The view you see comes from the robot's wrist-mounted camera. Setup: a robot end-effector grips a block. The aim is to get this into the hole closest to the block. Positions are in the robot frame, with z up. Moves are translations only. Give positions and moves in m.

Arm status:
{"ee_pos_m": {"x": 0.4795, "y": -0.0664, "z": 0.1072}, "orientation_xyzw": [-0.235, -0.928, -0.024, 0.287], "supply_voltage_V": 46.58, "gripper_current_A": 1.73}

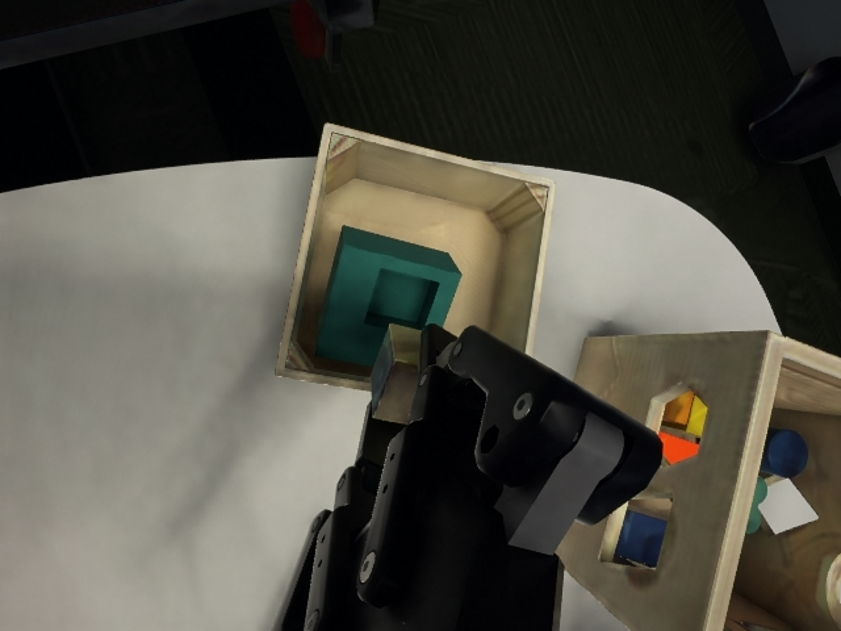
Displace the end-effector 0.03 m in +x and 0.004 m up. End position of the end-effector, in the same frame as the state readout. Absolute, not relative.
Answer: {"x": 0.5095, "y": -0.0664, "z": 0.1112}
